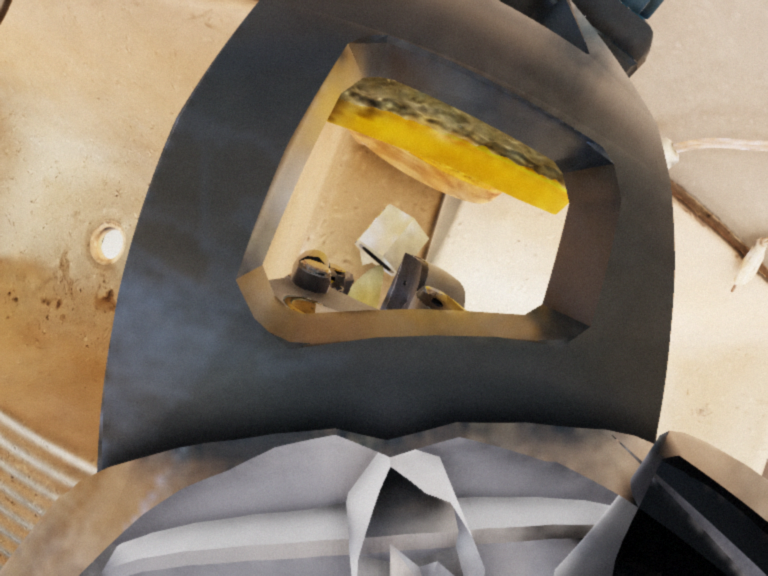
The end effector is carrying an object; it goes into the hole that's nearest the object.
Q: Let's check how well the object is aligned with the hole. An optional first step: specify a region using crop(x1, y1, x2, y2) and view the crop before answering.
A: crop(310, 220, 410, 320)
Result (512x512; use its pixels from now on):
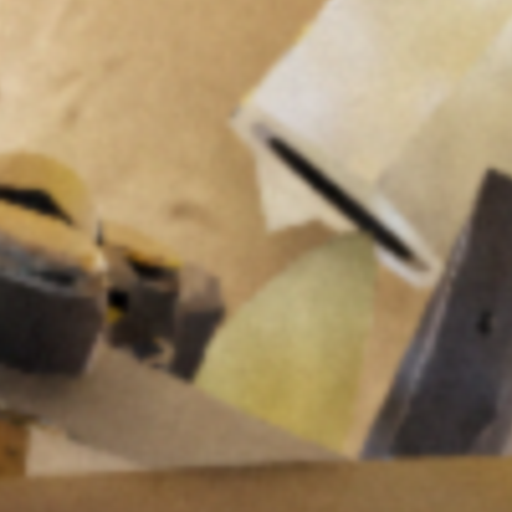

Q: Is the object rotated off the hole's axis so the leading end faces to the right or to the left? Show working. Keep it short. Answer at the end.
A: Leading end at (365, 230)
10 mm back along its center line: (315, 317)
If it were straight, that would be at (299, 311)
The difference has a component of 16.6 px to the right
At about 10.68 px/mm, that's 16.6 / 10.68 = 1.6 mm
Its back end leans asin(1.6 / 10) = 9° that way, so its leading end points to the left
=> Left

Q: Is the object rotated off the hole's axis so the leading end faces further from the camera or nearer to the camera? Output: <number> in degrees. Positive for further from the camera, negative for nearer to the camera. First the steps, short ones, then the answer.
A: If it were straight, the object would be seen about 79° from end-on
It's seen about 69° from end-on
Its back end leans 79 - 69 = 10° nearer to the camera, so its leading end points further from the camera
=> 10
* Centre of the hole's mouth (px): (339, 199)
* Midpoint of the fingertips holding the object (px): (252, 392)

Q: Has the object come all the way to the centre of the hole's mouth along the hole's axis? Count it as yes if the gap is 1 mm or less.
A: Yes
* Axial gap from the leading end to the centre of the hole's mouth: 0.4 mm
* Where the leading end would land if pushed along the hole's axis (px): (367, 227)
